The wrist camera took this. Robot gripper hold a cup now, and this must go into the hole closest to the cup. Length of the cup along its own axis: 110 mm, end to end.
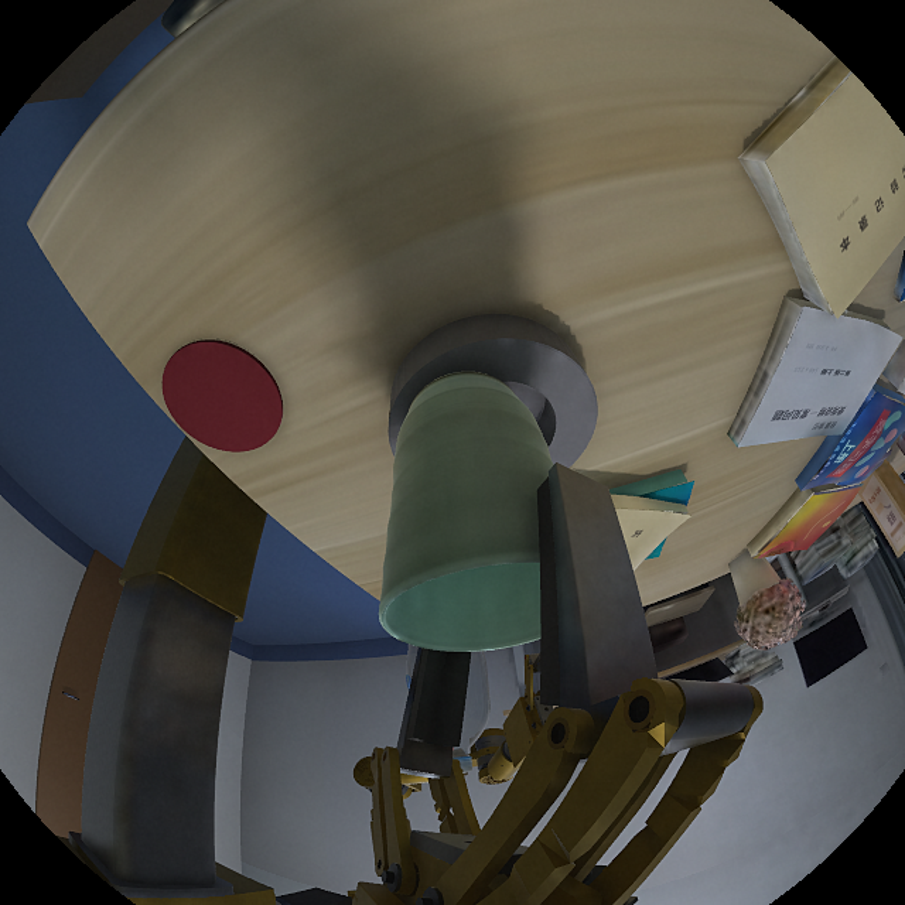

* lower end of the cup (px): (464, 419)
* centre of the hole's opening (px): (496, 434)
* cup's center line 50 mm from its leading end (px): (474, 490)
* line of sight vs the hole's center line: 43°
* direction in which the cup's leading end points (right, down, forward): [-0.06, -0.69, 0.72]
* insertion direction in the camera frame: [-0.07, -0.70, 0.71]
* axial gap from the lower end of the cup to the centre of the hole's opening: 0.0051 m
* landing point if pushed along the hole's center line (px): (463, 413)
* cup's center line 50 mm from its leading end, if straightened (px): (474, 491)
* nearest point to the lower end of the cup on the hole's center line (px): (497, 440)

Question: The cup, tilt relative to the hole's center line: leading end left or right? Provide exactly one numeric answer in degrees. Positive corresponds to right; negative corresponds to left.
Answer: 0

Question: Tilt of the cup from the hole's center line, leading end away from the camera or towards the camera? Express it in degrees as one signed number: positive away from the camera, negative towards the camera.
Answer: +1

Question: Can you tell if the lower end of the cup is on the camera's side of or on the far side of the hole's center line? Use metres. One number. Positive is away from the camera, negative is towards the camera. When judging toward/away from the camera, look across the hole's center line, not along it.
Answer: -0.0205

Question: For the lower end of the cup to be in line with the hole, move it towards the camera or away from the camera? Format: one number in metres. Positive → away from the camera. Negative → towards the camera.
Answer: +0.0205
